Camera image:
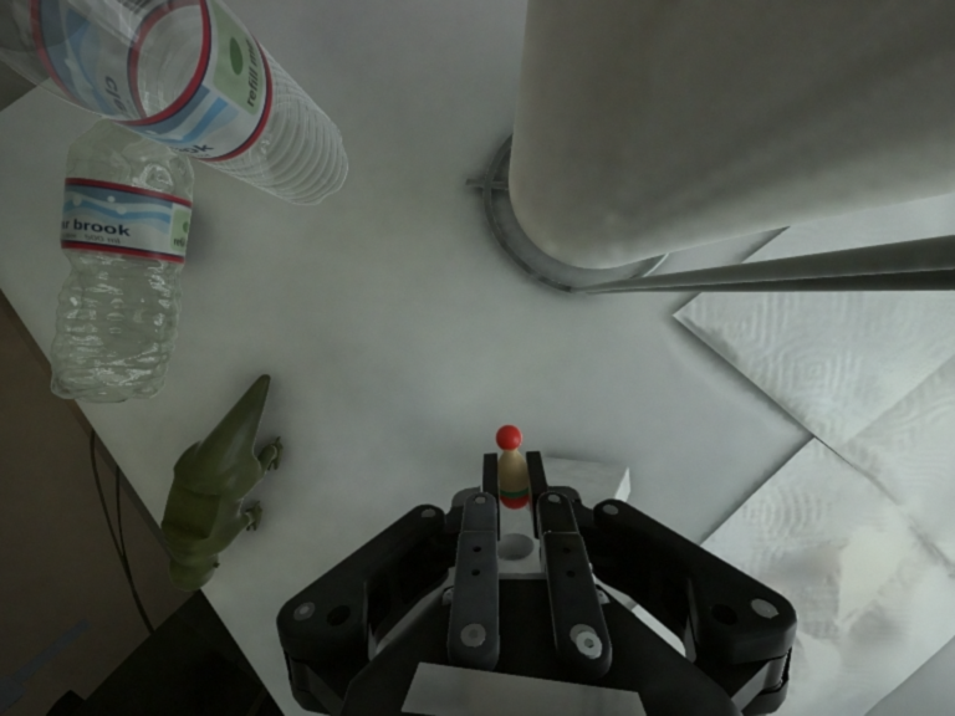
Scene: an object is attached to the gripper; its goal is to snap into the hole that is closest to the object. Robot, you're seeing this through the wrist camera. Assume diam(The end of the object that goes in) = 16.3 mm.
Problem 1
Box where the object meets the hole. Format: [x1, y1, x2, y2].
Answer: [450, 400, 640, 590]
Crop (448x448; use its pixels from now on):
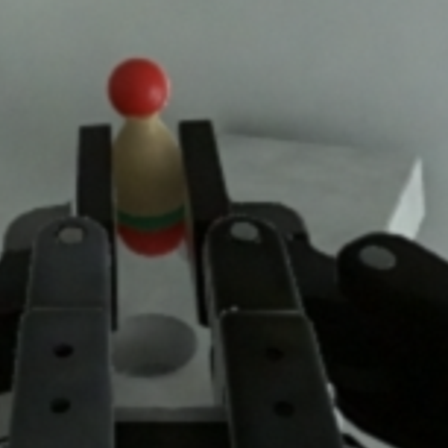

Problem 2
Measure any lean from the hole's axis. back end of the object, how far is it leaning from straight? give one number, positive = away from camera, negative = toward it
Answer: -8°

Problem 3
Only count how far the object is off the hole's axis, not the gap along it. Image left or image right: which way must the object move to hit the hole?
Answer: Image left

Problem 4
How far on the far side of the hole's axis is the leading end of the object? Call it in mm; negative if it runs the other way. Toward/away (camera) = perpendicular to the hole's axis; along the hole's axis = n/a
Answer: -0.5

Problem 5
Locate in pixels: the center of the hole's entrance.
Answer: (146, 344)

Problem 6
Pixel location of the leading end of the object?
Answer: (153, 239)

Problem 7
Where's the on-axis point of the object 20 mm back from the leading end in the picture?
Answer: (144, 152)

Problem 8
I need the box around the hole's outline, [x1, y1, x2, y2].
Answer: [96, 313, 197, 378]

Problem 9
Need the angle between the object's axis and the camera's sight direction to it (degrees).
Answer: 53

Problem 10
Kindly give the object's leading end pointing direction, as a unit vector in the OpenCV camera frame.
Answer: [0.11, 0.95, 0.28]

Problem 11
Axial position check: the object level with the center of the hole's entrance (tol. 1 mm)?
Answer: No

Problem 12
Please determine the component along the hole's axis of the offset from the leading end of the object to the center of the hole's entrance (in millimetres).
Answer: 23.0

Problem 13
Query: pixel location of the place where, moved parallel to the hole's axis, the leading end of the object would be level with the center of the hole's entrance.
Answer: (165, 343)
